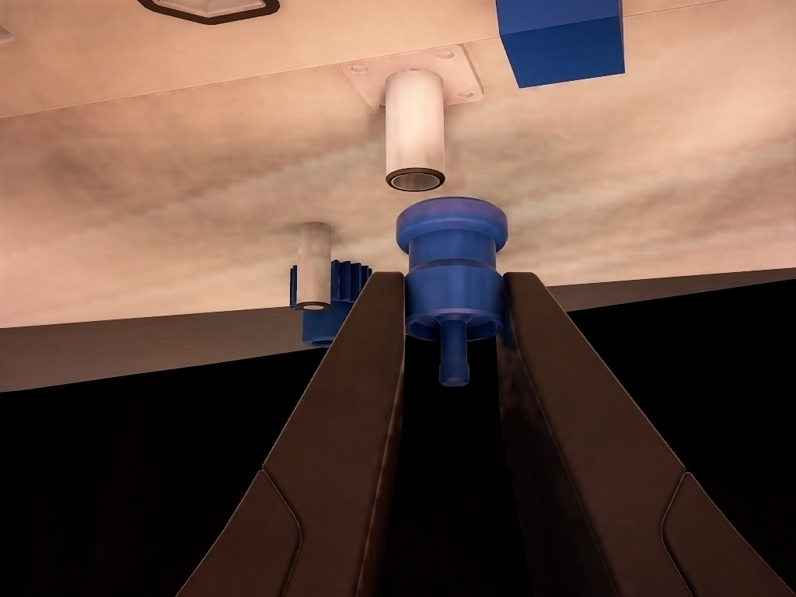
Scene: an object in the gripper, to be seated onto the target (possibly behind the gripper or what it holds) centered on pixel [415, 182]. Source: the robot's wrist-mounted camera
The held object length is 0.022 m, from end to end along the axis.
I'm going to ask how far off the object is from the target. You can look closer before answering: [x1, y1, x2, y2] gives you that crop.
[310, 0, 710, 400]
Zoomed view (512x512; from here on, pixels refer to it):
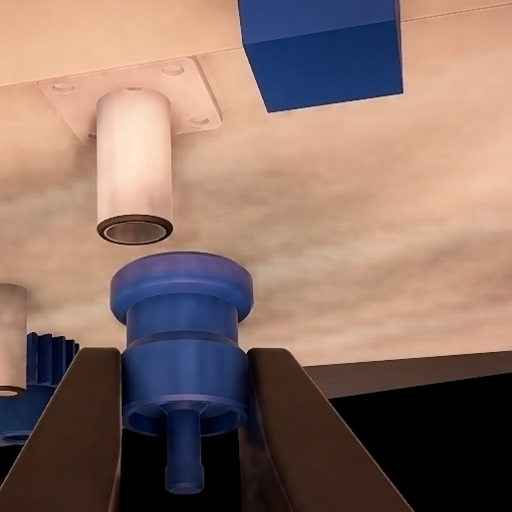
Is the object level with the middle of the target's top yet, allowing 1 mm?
No
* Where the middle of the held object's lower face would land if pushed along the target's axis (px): (179,205)
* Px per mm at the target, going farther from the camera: 3.2
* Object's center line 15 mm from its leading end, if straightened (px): (184,426)
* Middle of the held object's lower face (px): (181,280)
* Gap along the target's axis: 8 mm
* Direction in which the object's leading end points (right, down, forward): [0.00, -0.94, 0.33]
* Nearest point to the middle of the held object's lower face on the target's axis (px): (136,304)
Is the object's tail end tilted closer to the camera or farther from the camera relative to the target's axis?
Closer
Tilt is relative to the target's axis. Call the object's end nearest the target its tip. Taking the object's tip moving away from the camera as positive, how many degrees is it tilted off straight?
6°
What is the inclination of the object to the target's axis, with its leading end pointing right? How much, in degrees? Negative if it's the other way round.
0
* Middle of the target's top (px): (135,233)
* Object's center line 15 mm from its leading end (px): (183,422)
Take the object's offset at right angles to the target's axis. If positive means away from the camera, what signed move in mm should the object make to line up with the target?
+8 mm
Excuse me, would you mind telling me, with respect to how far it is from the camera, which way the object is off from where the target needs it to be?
Too near the camera
